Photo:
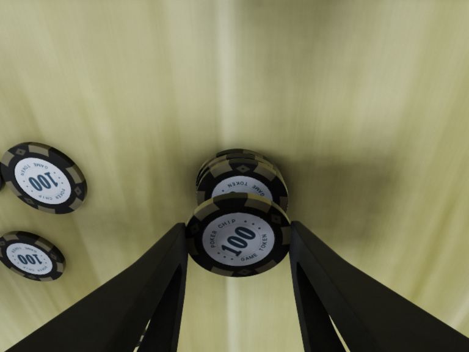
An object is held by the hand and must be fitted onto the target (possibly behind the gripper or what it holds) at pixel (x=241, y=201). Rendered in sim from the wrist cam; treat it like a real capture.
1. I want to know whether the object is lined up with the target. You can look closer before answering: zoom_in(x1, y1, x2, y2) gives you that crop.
zoom_in(130, 90, 330, 290)
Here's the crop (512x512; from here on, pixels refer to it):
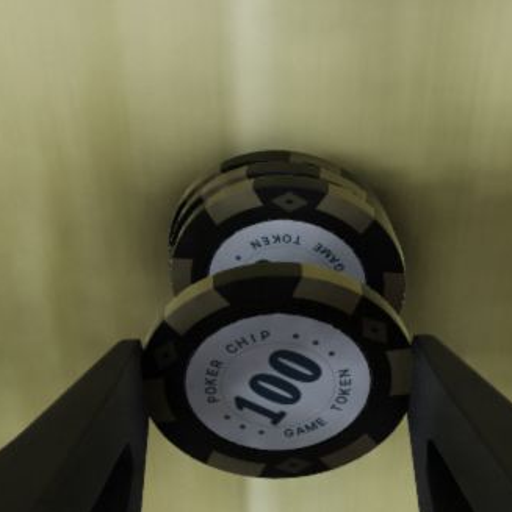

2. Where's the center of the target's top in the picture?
(286, 286)

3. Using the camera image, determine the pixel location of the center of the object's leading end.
(277, 371)

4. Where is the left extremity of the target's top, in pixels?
(169, 272)

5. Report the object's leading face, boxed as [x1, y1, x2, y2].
[141, 260, 412, 462]

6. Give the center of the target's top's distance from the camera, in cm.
13.2 cm

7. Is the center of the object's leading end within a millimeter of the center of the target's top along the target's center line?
No

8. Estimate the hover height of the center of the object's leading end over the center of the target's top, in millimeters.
20 mm

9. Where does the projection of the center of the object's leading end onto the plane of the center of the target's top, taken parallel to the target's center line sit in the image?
(287, 287)

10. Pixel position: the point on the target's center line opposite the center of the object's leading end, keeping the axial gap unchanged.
(276, 369)

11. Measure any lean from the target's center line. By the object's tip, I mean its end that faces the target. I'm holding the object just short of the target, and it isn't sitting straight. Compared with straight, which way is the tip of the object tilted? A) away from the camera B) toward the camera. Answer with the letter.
A

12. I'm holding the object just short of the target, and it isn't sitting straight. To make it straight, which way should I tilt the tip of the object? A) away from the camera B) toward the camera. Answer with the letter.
B

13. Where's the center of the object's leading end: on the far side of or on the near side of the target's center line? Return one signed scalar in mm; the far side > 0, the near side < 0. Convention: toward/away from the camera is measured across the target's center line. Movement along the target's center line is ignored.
0

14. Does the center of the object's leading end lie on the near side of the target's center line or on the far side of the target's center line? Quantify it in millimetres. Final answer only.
0 mm

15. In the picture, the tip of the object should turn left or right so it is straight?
right

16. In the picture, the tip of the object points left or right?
left
